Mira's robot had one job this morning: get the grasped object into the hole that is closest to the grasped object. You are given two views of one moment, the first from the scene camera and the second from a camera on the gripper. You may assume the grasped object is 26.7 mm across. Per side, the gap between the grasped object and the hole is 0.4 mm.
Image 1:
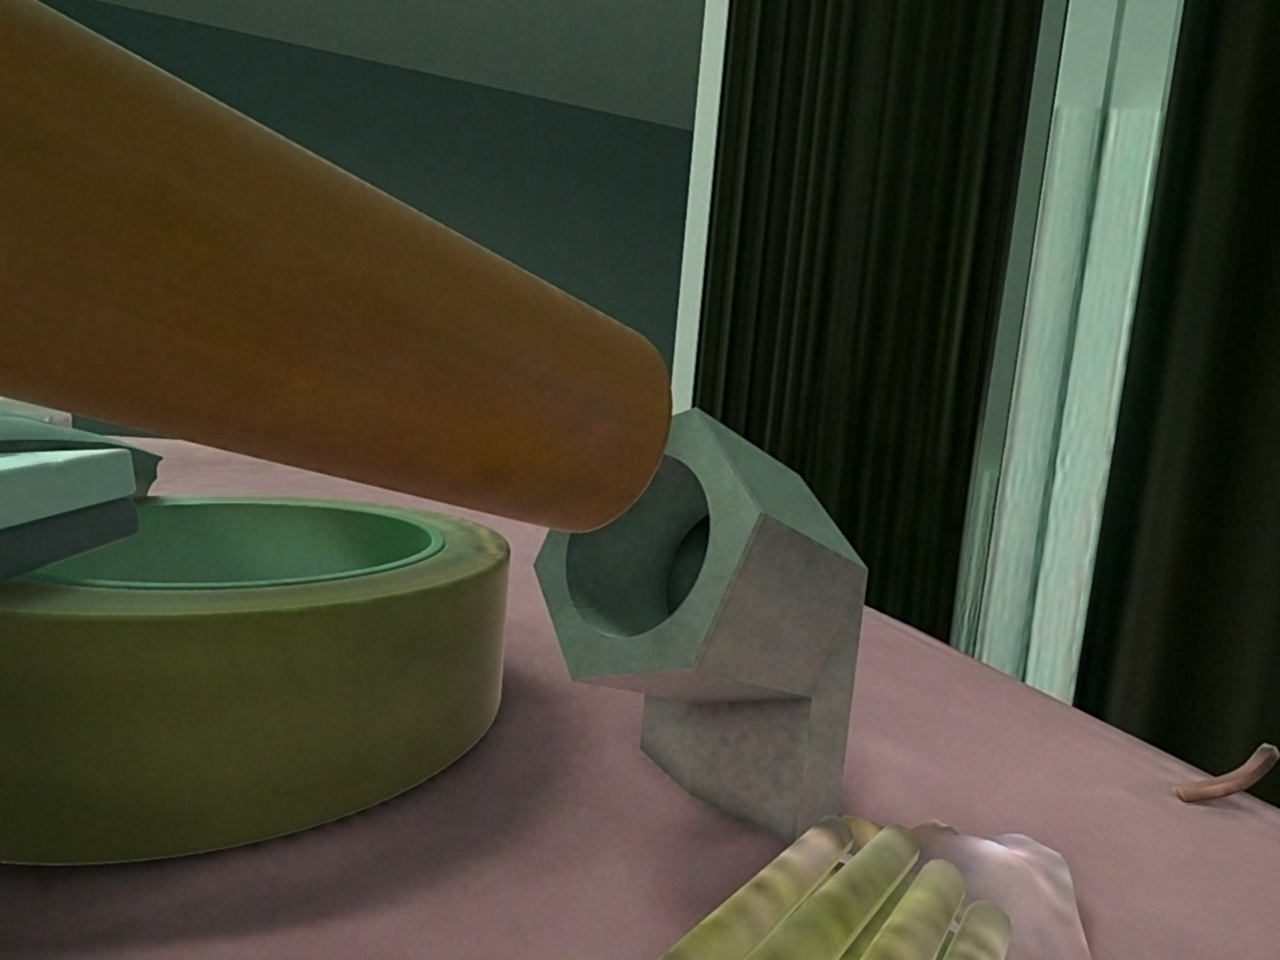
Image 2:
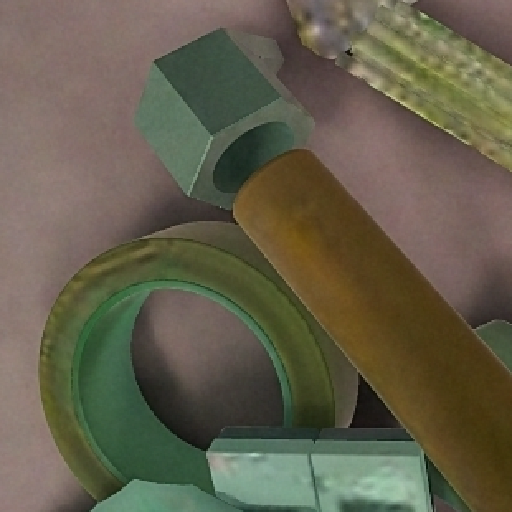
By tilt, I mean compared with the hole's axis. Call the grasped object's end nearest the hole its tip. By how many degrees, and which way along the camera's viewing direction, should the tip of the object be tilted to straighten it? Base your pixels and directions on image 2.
5.2° away from the camera

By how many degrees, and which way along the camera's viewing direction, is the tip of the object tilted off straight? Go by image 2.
5.2° toward the camera

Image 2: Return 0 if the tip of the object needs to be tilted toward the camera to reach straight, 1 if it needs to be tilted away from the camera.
1

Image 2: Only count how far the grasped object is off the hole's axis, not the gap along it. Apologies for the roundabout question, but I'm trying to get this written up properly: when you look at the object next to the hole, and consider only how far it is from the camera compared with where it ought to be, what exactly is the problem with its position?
It's too close to the camera
